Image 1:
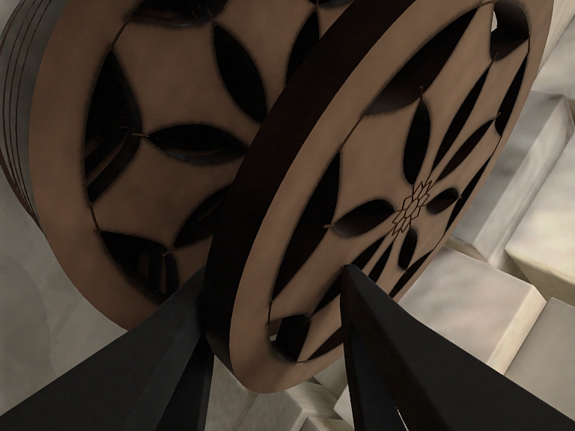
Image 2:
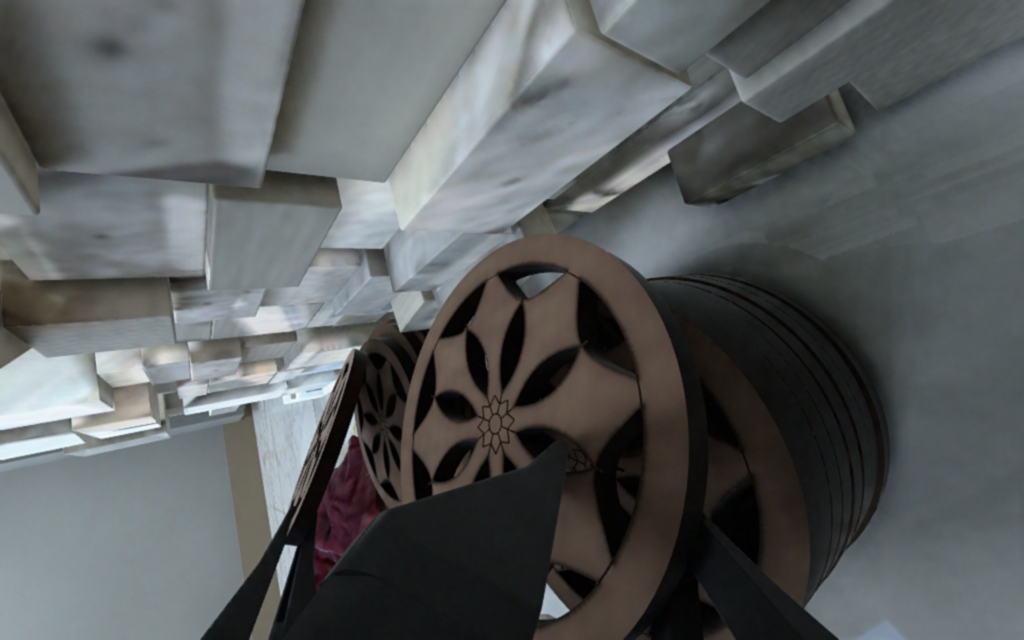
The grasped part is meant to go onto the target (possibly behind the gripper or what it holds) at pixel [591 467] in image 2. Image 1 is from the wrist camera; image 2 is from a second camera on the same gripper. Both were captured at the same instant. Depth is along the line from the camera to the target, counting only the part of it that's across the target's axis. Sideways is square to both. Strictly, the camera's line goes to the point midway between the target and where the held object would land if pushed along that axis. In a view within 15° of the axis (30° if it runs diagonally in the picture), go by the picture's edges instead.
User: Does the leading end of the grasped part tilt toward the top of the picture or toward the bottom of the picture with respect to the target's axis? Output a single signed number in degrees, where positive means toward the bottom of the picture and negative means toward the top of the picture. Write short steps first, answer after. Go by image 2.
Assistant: Leading end at [516, 425]
10 mm back along its center line: [494, 423]
If it were straight, that would be at [493, 433]
The difference has a component of 8.4 px toward the top of the picture
At about 3.0 px/mm, that's 8.4 / 3.0 = 2.8 mm
Its rear end leans asin(2.8 / 10) = 16° that way, so its leading end points toward the bottom of the picture
Final answer: 16
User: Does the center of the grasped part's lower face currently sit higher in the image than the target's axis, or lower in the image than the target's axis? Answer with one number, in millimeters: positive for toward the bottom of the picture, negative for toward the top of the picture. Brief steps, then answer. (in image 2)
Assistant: Leading end at [516, 425], target at [591, 467]
Gap along the axis ≈ 23.8 mm
Pushed straight on, it lands at [562, 409]
Its miss has a component of 64.4 px toward the top of the picture
Scale that way ≈ 2.75 px/mm
Offset = 64.4 / 2.75 = 23.4 mm
Final answer: -23.4
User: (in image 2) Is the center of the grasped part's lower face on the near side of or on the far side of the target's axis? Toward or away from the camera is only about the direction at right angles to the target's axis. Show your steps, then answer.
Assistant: Image 2: leading end at [516, 425], target at [591, 467]
Image 1: leading end at [384, 191], target at [281, 155]
Let g be the gap along the axis, d the offset away from image 2's camera, and s the offset downward in image 2
s ≈ -23.4 mm
In image 2 it looks 17.2 mm out along the axis: 0.73 g + 0.68 d + 0.07 s = 17.2
In image 1 it looks -1.9 mm across the axis (down is positive): -1.0 d - 0.01 s = -1.9
Solving: g = 23.8 mm, d = 2.1 mm
Final answer: Far side
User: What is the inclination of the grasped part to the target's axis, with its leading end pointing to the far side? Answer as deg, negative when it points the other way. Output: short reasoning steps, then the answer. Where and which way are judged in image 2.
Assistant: Leading end at [516, 425]
10 mm back along its center line: [494, 423]
If it were straight, that would be at [493, 433]
The difference has a component of 2.6 px to the near side
At about 1.65 px/mm, that's 2.6 / 1.65 = 1.6 mm
Its rear end leans asin(1.6 / 10) = 9° that way, so its leading end points to the far side
Final answer: 9
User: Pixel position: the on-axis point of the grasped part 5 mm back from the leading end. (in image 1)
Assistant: [398, 200]
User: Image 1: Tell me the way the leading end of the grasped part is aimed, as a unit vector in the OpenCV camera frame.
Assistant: [-0.70, -0.52, 0.49]
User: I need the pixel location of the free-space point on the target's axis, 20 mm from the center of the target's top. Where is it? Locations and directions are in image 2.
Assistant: [553, 486]
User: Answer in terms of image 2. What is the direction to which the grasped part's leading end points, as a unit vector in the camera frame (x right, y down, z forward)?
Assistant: [0.75, 0.23, 0.62]
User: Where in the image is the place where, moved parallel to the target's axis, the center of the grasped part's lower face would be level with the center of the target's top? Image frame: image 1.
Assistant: [332, 171]
